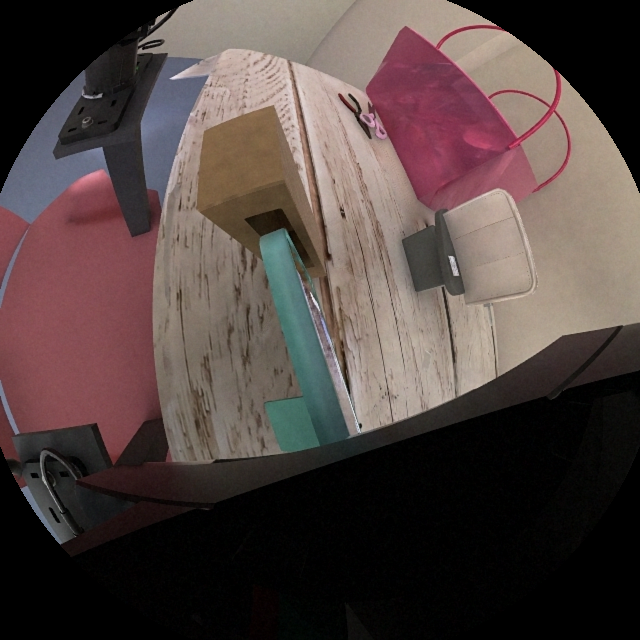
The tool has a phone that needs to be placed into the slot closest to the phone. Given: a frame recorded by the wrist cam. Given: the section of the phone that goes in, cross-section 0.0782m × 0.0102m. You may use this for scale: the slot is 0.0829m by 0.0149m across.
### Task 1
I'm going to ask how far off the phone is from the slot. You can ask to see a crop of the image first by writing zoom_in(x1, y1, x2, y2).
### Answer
zoom_in(140, 130, 470, 460)
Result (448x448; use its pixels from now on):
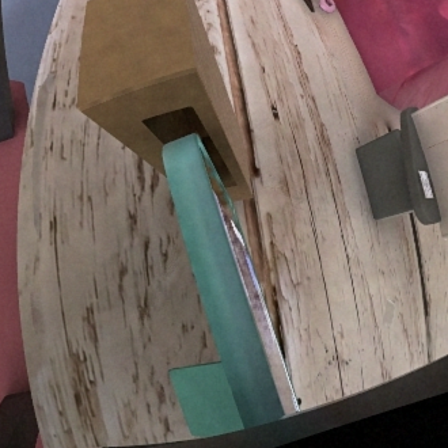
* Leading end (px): [204, 175]
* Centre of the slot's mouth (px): [203, 162]
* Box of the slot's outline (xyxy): [139, 105, 237, 191]
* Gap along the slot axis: 5.6 mm
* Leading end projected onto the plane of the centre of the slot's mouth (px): [202, 162]

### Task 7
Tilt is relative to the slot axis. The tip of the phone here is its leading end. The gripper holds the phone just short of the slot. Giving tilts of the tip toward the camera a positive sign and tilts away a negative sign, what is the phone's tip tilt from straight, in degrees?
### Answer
-7°

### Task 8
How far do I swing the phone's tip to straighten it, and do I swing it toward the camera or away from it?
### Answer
7°, toward the camera

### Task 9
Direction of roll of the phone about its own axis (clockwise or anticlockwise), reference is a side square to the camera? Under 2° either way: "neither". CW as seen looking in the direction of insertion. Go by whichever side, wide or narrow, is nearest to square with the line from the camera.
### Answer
Anticlockwise

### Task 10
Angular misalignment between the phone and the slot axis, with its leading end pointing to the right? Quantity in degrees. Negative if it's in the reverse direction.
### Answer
-7

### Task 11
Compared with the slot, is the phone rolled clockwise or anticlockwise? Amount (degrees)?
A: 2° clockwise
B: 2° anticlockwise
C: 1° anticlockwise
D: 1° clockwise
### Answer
A

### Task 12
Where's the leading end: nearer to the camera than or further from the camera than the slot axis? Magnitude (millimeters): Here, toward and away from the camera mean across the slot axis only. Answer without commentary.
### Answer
0.1 mm nearer
